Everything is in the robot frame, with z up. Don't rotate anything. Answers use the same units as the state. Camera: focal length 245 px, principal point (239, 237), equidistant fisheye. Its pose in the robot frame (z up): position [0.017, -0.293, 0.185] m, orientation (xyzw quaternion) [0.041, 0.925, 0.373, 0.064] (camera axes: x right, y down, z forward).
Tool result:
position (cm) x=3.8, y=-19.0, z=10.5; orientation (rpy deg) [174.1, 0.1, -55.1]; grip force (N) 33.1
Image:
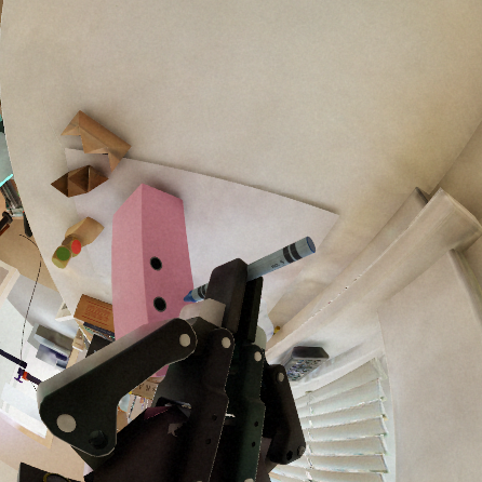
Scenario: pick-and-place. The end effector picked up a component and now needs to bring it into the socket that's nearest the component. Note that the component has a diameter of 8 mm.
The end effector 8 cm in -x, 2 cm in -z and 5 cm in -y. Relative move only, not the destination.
x=-8.0, y=-5.0, z=-2.0
